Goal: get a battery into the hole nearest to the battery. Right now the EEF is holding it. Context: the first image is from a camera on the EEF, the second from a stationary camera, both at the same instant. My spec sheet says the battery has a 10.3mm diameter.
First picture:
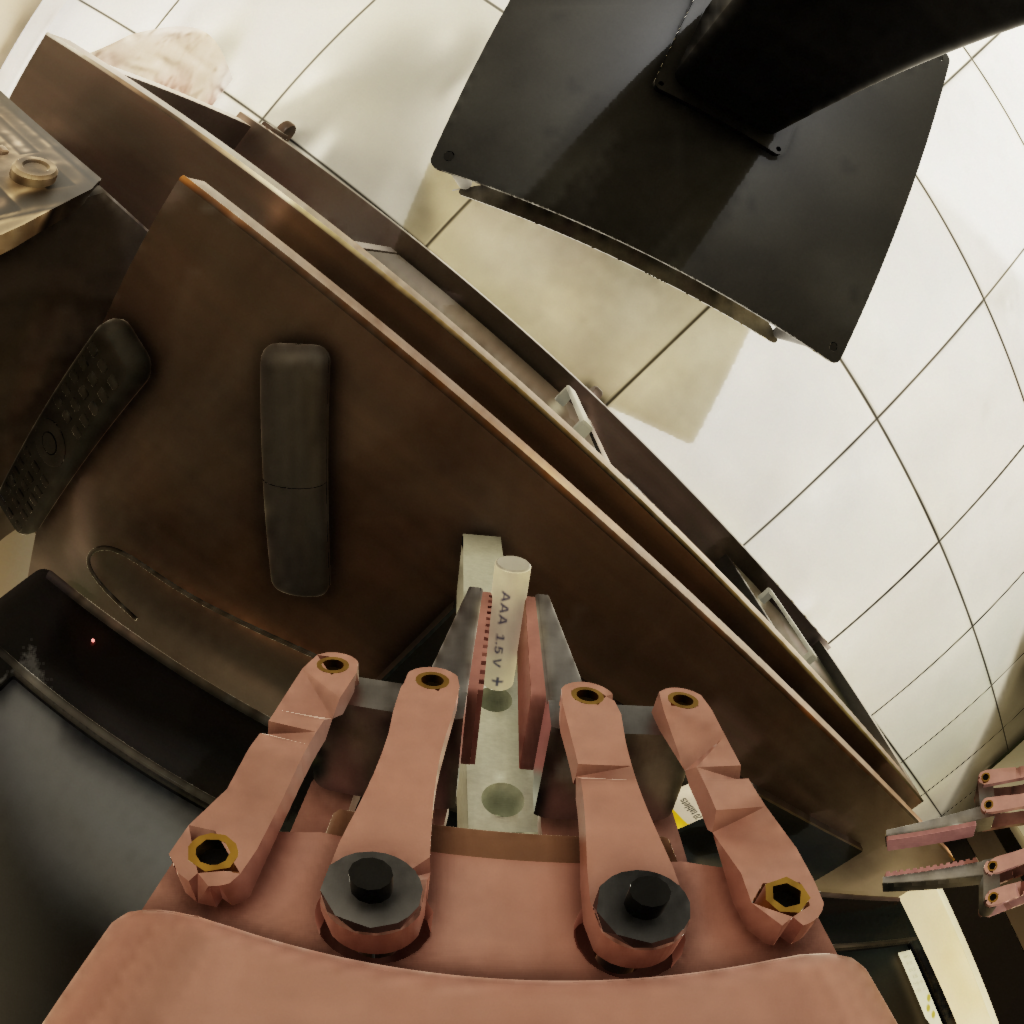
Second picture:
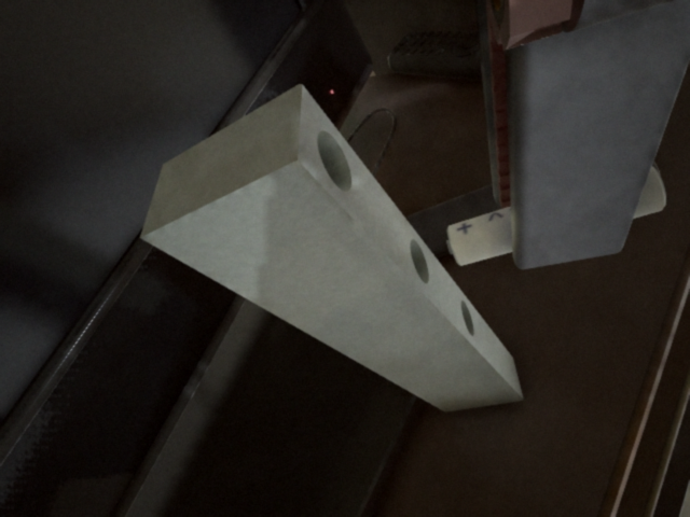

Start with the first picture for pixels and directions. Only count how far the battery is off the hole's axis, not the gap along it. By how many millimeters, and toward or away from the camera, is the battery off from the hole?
1.5 mm toward the camera.
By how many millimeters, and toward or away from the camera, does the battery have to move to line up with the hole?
1.5 mm away from the camera.
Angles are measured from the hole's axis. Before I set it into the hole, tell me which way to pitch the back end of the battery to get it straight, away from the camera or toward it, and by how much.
Toward the camera by 3°
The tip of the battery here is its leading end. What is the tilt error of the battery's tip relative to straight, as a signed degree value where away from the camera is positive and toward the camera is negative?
-3°
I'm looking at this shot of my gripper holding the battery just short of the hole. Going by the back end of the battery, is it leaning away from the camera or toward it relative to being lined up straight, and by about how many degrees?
Away from the camera, 3°
